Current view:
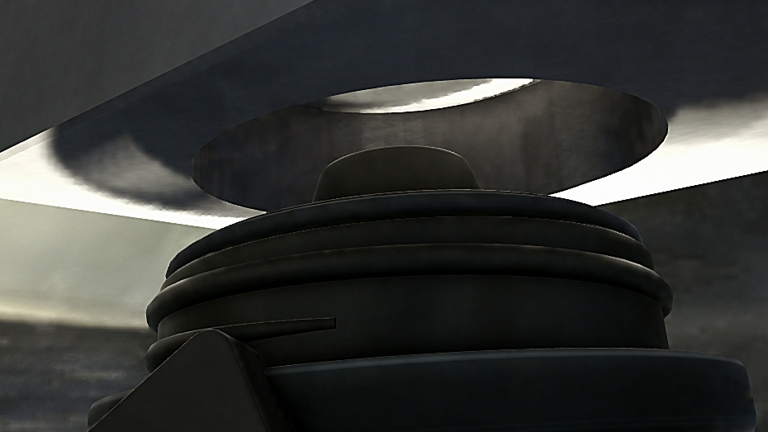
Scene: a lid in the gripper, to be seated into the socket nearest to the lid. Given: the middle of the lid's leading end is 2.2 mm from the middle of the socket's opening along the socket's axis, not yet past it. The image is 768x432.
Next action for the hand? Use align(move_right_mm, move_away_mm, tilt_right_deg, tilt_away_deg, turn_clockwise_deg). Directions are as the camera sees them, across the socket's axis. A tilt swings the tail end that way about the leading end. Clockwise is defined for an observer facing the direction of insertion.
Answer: align(5.2, 6.1, 0, 6, 0)
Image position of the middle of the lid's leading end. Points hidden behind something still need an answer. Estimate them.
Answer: [394, 174]
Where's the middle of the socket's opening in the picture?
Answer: [425, 168]
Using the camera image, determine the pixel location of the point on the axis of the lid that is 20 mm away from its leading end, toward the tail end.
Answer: [403, 295]
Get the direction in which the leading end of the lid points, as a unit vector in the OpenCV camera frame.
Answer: [-0.06, -0.94, 0.33]
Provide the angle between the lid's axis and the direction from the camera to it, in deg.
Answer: 69.0
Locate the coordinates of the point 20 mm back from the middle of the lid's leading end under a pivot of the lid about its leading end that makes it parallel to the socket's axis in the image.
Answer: [404, 297]
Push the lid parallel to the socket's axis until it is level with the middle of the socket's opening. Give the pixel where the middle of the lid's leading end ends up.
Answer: [393, 161]
